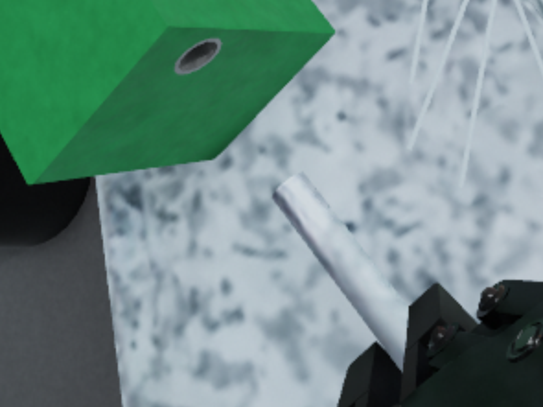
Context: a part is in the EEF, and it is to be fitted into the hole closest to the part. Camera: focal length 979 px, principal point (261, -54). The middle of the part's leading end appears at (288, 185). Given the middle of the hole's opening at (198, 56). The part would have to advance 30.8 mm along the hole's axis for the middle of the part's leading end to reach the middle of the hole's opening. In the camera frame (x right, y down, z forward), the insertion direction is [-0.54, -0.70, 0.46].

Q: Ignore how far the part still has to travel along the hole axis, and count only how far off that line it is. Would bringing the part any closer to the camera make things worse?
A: No
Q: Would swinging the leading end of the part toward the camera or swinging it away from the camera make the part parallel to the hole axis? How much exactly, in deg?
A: away, 1.5 degrees
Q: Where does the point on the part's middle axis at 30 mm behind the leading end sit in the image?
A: (390, 319)
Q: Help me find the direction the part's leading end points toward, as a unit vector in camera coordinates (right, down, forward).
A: [-0.59, -0.68, 0.43]
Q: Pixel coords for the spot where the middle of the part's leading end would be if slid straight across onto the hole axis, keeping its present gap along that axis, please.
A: (282, 181)
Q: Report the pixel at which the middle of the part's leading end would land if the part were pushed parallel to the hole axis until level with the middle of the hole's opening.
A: (204, 62)
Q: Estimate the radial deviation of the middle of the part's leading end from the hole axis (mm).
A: 4.5 mm
